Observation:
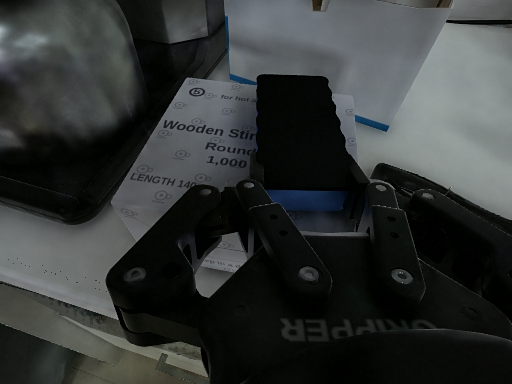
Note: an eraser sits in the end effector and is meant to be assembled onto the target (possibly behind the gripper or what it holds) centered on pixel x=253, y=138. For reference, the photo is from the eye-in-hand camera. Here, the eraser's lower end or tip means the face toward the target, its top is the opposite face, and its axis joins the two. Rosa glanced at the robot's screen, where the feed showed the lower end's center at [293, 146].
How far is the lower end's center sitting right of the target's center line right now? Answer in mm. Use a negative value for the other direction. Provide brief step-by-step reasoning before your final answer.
Lower end at [293, 146], target at [253, 138]
Gap along the axis ≈ 1.8 mm
Pushed straight on, it lands at [293, 148]
Its miss has a component of 40.2 px right
Scale that way ≈ 1.44 px/mm
Offset = 40.2 / 1.44 = 27.9 mm
So: +27.9

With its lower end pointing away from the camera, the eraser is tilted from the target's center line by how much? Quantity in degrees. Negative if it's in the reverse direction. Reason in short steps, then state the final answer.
Lower end at [293, 146]
20 mm back along its center line: [298, 122]
If it were straight, that would be at [297, 122]
The difference has a component of 0.2 px toward the camera
At about 1.0 px/mm, that's 0.2 / 1.0 = 0.2 mm
Its top leans asin(0.2 / 20) = 1° that way, so its lower end points away from the camera
So: +1

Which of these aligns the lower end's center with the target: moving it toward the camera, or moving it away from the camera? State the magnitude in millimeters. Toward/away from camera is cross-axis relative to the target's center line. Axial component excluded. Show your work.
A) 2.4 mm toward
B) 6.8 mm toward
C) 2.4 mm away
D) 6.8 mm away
Lower end at [293, 146], target at [253, 138]
Gap along the axis ≈ 1.8 mm
Pushed straight on, it lands at [293, 148]
Its miss has a component of 6.6 px toward the camera
Scale that way ≈ 0.97 px/mm
Offset = 6.6 / 0.97 = 6.8 mm
So: D

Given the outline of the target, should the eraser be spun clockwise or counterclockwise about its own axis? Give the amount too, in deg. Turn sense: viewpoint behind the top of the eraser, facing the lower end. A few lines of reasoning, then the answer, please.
Across its lower end, its midline runs from [255, 145] to [331, 147]
Matched to the target, that would run from [256, 141] to [332, 152]
So it's rolled about 9° counterclockwise
So: clockwise, 9°

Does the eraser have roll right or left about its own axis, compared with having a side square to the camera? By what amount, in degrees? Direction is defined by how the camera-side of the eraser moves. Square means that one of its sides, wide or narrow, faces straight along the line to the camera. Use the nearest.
right, 11°

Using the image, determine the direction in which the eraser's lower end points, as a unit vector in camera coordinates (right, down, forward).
[-0.03, 0.62, 0.79]

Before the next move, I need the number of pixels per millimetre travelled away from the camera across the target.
0.9

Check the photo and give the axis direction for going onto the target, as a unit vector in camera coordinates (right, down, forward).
[-0.02, 0.62, 0.78]

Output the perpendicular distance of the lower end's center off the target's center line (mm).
28.7 mm
